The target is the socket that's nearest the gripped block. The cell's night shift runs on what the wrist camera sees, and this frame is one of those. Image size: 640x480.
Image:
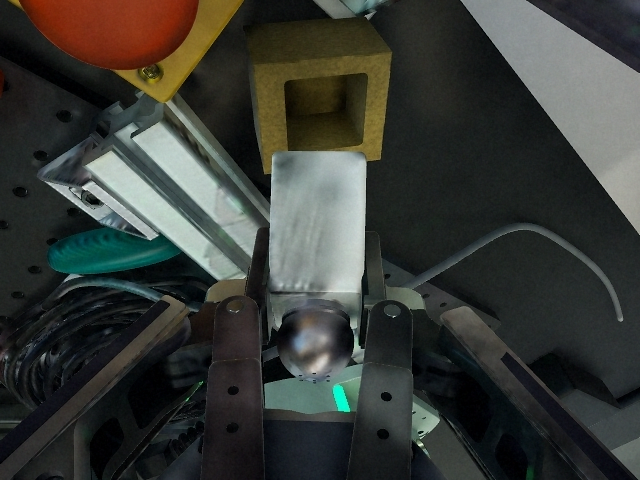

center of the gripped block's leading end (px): (319, 180)
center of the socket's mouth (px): (326, 115)
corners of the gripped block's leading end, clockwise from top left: (272, 149), (366, 150), (360, 207), (279, 206)
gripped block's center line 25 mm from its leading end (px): (318, 232)
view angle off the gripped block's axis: 49°
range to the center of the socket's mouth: 20.8 cm
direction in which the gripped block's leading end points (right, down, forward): [0.02, -0.83, 0.55]
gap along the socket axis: 33 mm
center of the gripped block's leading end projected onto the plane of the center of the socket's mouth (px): (304, 136)
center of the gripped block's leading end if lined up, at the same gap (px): (344, 158)
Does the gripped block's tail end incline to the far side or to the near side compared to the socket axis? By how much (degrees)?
7° to the far side
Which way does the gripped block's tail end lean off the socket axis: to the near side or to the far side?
far side
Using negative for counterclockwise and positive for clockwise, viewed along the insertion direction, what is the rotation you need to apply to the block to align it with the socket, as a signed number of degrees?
+2°
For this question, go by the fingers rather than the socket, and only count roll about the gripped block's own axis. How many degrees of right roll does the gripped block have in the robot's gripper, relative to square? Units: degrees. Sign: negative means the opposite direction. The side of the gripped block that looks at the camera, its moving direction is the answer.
-1
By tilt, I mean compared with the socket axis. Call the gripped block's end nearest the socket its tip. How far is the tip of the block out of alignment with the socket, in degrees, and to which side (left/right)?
16 degrees, right
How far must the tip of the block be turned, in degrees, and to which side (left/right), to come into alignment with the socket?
16 degrees, left
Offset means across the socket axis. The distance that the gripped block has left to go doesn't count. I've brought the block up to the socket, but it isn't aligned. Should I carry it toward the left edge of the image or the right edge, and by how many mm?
The right edge, 12 mm
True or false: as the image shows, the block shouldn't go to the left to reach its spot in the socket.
True
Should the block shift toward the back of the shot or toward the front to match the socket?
Toward the front
